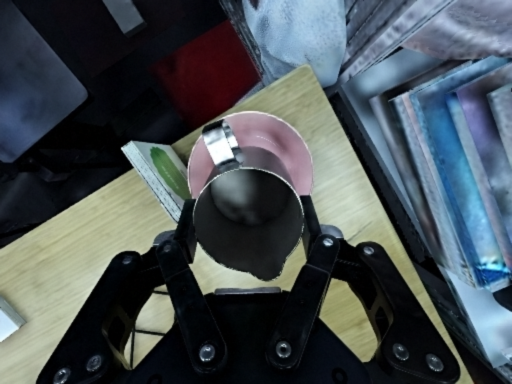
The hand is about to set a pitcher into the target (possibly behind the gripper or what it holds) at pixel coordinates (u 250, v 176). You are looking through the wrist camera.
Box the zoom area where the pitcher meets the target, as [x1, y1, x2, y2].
[70, 70, 360, 360]
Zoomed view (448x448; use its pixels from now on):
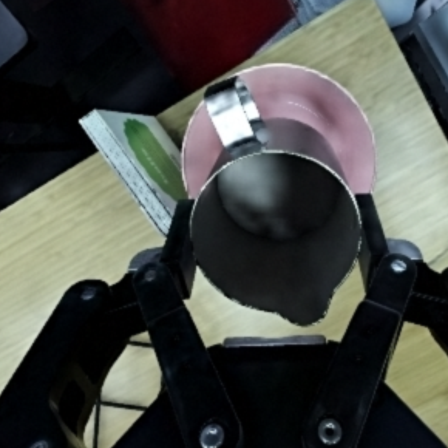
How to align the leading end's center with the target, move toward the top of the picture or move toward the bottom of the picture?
Up
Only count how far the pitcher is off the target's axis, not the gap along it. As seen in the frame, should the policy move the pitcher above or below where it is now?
Above
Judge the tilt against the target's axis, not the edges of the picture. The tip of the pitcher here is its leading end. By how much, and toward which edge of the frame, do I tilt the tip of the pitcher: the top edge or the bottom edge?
7.8° toward the bottom edge
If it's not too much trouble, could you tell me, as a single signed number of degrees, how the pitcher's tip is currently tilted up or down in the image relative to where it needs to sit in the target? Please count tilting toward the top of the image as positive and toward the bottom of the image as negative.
+7.8°
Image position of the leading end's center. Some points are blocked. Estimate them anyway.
(278,181)
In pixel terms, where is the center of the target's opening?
(279,164)
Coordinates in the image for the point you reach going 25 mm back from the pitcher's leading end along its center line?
(277,193)
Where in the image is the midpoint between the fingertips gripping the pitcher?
(276,202)
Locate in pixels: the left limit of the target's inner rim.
(184,164)
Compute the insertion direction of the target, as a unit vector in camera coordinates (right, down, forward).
[0.01, -0.14, 0.99]
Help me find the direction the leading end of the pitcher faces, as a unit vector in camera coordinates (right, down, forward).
[-0.01, -0.28, 0.96]
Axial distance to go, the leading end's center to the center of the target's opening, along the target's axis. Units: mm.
Can't tell exactly when looking along the axis: roughly 0 to 18 mm. A side view would settle it.
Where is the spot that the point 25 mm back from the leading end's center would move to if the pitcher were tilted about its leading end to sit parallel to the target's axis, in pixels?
(277,187)
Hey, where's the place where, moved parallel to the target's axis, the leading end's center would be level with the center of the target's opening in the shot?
(279,179)
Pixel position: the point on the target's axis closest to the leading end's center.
(278,166)
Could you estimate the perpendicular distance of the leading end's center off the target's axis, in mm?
9
